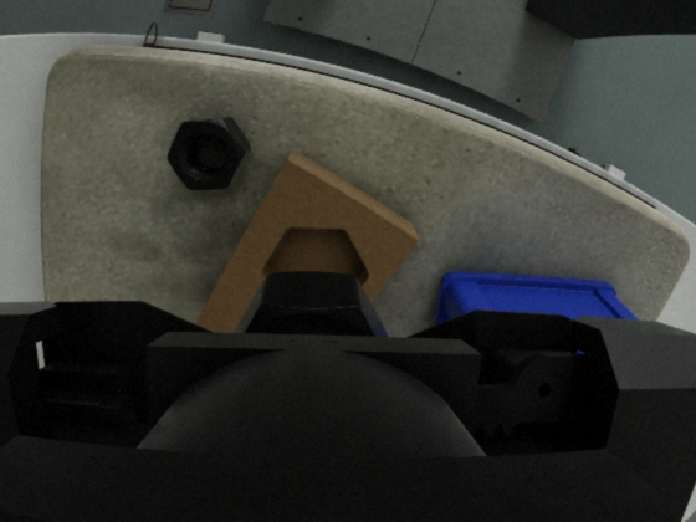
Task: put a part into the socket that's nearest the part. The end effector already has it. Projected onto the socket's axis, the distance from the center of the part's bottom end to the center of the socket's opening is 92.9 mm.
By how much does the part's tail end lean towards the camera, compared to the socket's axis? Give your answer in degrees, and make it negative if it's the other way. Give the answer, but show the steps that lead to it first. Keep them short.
Leading end at [310, 331]
10 mm back along its center line: [310, 345]
If it were straight, that would be at [309, 345]
The difference has a component of 0.4 px away from the camera
At about 2.22 px/mm, that's 0.4 / 2.22 = 0.2 mm
Its tail end leans asin(0.2 / 10) = 1° that way, so its leading end points towards the camera
Answer: -1
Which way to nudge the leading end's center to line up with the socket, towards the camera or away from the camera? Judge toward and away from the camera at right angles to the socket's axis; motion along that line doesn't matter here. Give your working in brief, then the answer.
Leading end at [310, 331], socket at [315, 273]
Gap along the axis ≈ 92.9 mm
Pushed straight in, it lands at [319, 249]
Its miss has a component of 24.3 px towards the camera
Scale that way ≈ 1.56 px/mm
Offset = 24.3 / 1.56 = 15.6 mm
Answer: Away
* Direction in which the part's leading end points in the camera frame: [-0.02, -0.58, 0.82]
